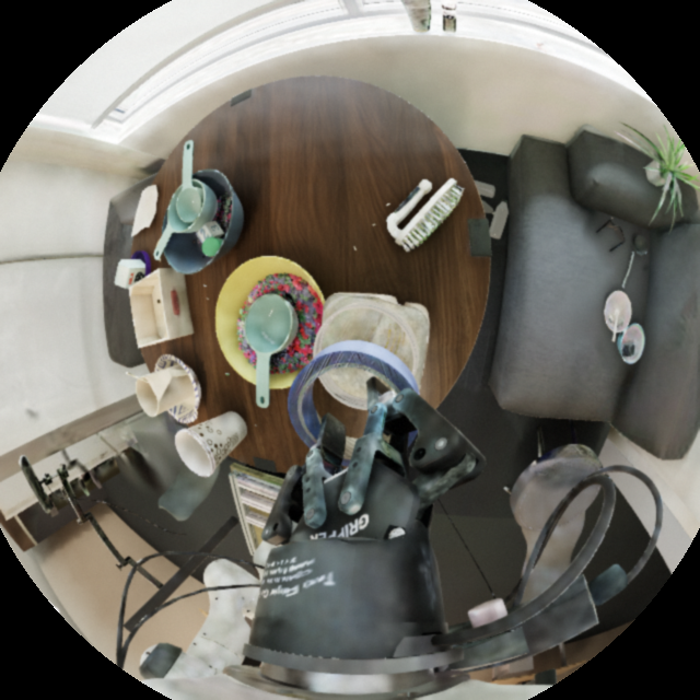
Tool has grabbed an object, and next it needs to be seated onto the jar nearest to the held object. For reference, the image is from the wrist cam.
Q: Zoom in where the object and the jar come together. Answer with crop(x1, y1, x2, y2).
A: crop(170, 250, 450, 530)
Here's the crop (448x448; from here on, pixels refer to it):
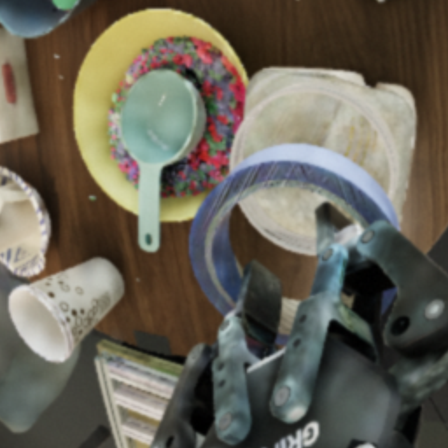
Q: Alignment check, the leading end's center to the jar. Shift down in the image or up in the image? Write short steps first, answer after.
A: Leading end at (300, 239), jar at (308, 175)
Gap along the axis ≈ 12.9 mm
Pushed straight on, it lands at (306, 230)
Its miss has a component of 55.1 px down in the image
Scale that way ≈ 1.85 px/mm
Offset = 55.1 / 1.85 = 29.8 mm
So: up
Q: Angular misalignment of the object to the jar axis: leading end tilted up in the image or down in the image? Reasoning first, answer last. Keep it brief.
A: Leading end at (300, 239)
20 mm back along its center line: (293, 259)
If it were straight, that would be at (289, 255)
The difference has a component of 3.9 px down in the image
At about 1.98 px/mm, that's 3.9 / 1.98 = 2.0 mm
Its back end leans asin(2.0 / 20) = 6° that way, so its leading end points up in the image
So: up
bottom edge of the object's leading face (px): (300, 316)
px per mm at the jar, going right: 1.9
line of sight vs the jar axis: 19°
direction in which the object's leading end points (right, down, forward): [0.19, -0.30, 0.94]
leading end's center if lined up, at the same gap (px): (301, 181)
